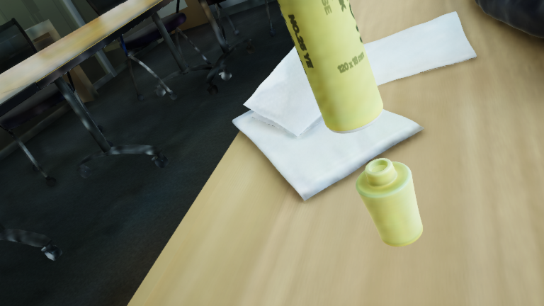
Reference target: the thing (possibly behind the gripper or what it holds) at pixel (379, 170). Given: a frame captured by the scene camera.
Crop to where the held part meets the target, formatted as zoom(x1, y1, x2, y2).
zoom(270, 0, 490, 220)
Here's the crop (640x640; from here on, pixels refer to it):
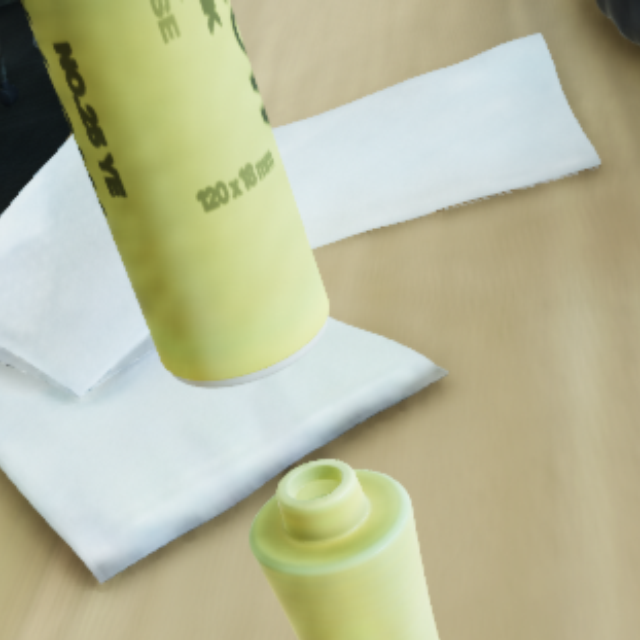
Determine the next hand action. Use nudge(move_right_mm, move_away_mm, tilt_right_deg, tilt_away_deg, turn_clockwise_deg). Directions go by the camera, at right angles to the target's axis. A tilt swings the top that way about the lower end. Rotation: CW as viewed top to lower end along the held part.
nudge(1.7, 0.0, 0, 2, 0)
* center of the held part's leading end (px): (247, 340)
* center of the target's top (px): (318, 494)
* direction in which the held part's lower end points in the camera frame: [0.39, 0.78, 0.49]
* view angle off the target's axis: 55 deg
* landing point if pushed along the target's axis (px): (303, 499)
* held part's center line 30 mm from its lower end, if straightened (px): (151, 76)
